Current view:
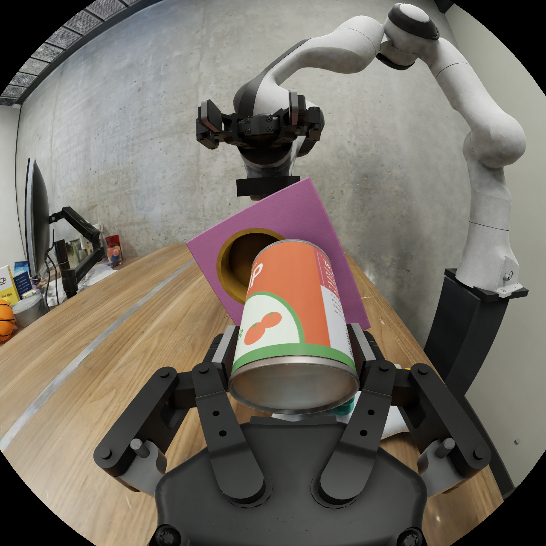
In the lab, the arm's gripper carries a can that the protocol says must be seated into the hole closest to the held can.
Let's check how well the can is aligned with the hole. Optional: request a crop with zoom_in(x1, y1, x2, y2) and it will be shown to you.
zoom_in(190, 150, 460, 420)
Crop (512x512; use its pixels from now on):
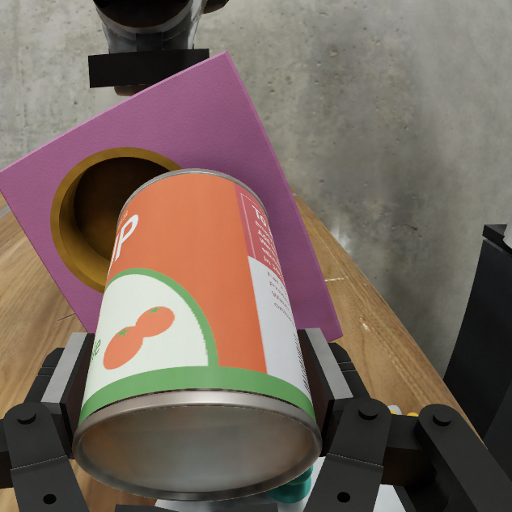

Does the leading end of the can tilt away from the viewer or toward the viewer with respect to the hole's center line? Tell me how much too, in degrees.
16 deg toward

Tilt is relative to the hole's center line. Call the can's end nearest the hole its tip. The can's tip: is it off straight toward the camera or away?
Toward, by 16°.

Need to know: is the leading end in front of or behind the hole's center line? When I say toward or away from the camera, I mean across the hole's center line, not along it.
In front

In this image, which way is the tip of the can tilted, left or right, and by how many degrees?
Left, 4 degrees

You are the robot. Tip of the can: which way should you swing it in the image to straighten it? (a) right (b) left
a

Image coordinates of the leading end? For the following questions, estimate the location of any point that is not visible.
[193, 236]

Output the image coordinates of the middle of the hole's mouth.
[128, 227]

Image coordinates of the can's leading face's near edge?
[211, 169]

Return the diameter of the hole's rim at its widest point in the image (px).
142

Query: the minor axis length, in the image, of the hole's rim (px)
132

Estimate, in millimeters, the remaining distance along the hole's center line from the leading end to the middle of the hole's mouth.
14 mm

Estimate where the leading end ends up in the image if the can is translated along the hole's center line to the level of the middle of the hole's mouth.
[193, 225]

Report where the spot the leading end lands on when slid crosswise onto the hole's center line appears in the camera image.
[123, 238]

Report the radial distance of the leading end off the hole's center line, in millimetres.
30
